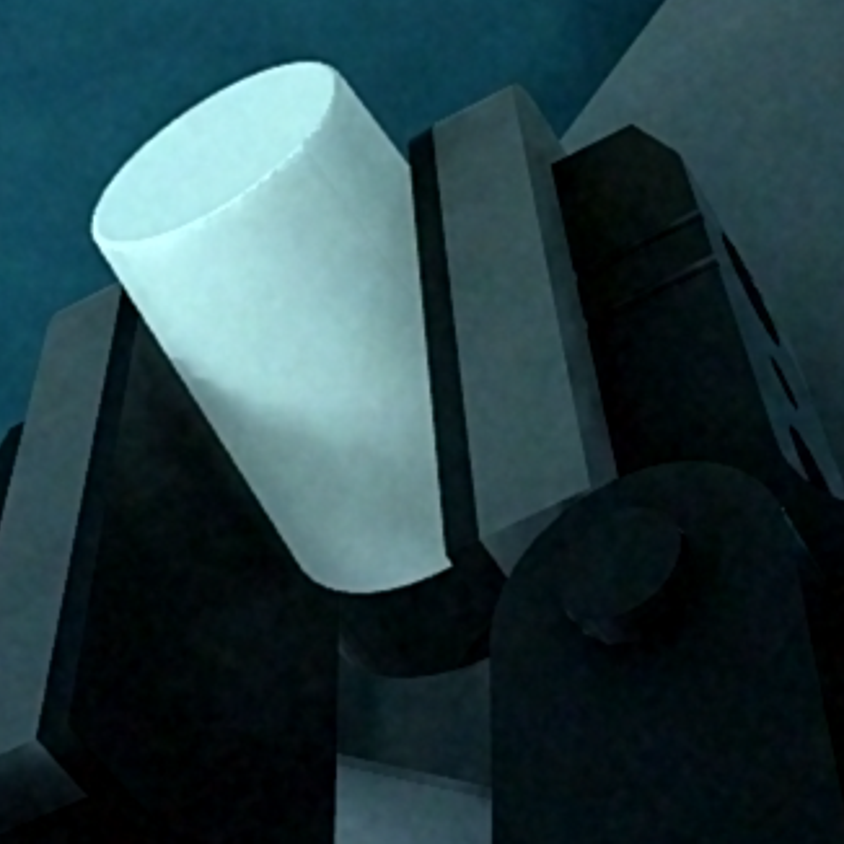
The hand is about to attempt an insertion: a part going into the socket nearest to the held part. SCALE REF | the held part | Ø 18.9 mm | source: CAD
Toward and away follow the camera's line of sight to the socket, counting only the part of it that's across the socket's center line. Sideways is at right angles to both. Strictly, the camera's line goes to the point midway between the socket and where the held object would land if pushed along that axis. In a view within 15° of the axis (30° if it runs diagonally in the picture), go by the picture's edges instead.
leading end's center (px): x=435, y=470
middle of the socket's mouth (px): x=478, y=532
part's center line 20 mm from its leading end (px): x=255, y=210
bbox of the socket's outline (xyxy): [324, 404, 639, 678]
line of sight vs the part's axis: 58°
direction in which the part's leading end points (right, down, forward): [0.49, 0.79, 0.35]
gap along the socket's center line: 9.1 mm
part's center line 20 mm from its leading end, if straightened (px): x=257, y=210
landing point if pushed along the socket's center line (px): x=509, y=578

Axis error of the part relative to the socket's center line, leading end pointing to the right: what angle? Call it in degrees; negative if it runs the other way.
0

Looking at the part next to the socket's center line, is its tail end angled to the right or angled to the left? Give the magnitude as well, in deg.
0°

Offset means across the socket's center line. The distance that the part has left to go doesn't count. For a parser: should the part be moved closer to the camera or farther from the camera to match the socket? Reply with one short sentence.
It should be moved farther from the camera.

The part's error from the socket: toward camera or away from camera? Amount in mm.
Toward camera, 5.7 mm.
